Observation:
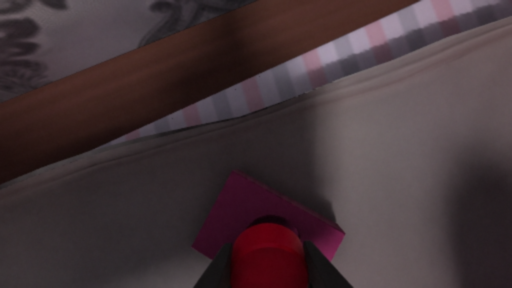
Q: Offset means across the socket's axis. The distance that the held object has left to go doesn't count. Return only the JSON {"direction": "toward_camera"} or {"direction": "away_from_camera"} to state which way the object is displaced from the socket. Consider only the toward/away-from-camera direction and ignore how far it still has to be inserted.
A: {"direction": "toward_camera"}

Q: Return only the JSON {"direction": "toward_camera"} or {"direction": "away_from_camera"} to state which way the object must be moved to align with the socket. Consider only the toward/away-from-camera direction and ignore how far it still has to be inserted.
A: {"direction": "away_from_camera"}

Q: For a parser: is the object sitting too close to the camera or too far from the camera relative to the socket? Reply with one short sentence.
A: It is too close to the camera.

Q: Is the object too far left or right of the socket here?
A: left

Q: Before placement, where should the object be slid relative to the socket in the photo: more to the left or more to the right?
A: It should be slid more to the right.

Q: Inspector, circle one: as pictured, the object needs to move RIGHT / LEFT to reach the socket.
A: Right

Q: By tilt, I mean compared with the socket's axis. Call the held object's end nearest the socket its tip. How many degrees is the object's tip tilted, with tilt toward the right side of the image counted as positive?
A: -7°

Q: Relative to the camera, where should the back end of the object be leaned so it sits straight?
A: Toward the camera

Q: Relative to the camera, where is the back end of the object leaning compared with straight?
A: Away from the camera

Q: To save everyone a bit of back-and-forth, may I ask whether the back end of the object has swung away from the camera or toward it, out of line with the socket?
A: Away
